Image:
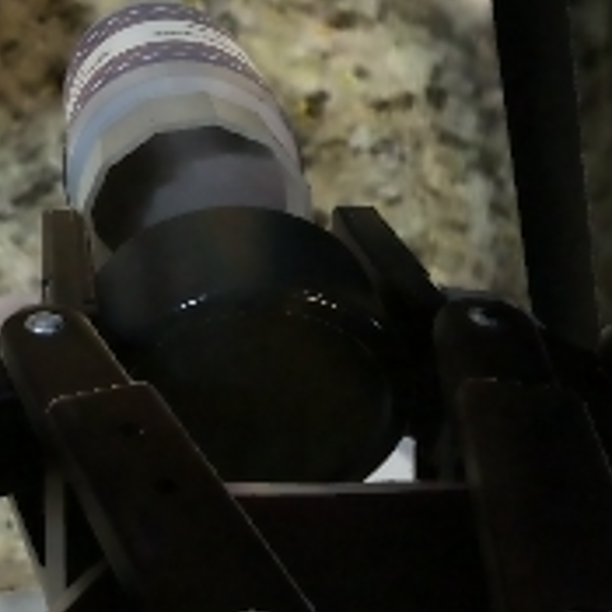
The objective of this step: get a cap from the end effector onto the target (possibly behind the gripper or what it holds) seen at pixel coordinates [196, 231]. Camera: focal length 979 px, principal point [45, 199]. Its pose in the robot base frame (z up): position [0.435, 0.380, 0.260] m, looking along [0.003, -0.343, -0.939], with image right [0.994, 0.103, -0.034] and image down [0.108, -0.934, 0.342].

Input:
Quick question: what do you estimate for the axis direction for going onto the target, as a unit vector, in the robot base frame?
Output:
[0.00, 0.00, -1.00]
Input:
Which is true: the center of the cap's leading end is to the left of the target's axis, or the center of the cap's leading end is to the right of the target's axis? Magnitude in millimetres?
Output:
0.0 mm
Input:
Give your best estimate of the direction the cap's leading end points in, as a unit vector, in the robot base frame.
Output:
[-0.08, 0.20, -0.98]
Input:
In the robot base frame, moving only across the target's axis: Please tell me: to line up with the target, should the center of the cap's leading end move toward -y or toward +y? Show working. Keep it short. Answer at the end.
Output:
Move to the right ≈ 0.0 mm, along [0.91, 0.41, 0.00]
Move away from the viewer ≈ -10.0 mm, along [0.41, -0.91, 0.00]
y: 0.0 × 0.41 + -10.0 × -0.91 = 9.1 mm
Final answer: +y
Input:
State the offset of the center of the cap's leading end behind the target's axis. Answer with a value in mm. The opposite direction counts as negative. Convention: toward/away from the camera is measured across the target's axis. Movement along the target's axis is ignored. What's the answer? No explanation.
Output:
10.0
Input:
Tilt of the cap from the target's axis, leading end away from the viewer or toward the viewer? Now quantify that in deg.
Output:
toward, 13°
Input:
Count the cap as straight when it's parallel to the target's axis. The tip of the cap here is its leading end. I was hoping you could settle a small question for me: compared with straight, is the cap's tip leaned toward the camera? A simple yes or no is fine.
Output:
Yes
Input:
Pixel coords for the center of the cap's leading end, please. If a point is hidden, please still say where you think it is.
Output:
[223, 321]
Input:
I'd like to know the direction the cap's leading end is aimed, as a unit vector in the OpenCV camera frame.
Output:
[-0.02, -0.53, 0.85]
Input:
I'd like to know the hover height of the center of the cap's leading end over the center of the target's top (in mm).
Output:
13.8 mm
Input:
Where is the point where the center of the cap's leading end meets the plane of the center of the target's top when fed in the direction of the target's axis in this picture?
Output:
[212, 283]
